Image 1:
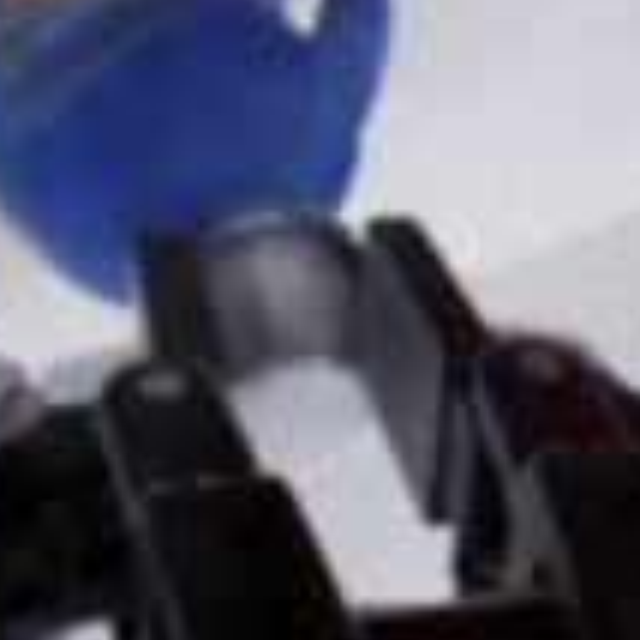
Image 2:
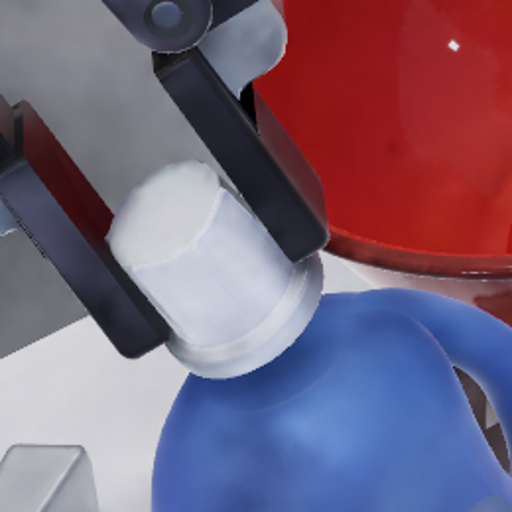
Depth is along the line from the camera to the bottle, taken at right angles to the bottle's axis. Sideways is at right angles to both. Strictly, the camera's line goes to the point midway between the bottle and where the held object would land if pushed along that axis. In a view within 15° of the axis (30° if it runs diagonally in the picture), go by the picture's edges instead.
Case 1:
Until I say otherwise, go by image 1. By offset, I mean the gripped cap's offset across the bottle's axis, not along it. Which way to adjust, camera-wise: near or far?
Near.
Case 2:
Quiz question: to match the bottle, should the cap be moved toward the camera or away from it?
Toward it
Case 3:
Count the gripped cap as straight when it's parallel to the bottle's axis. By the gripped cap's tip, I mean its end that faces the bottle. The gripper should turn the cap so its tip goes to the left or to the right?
So the tip goes to the left.
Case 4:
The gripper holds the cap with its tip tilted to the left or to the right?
The tip is tilted to the right.
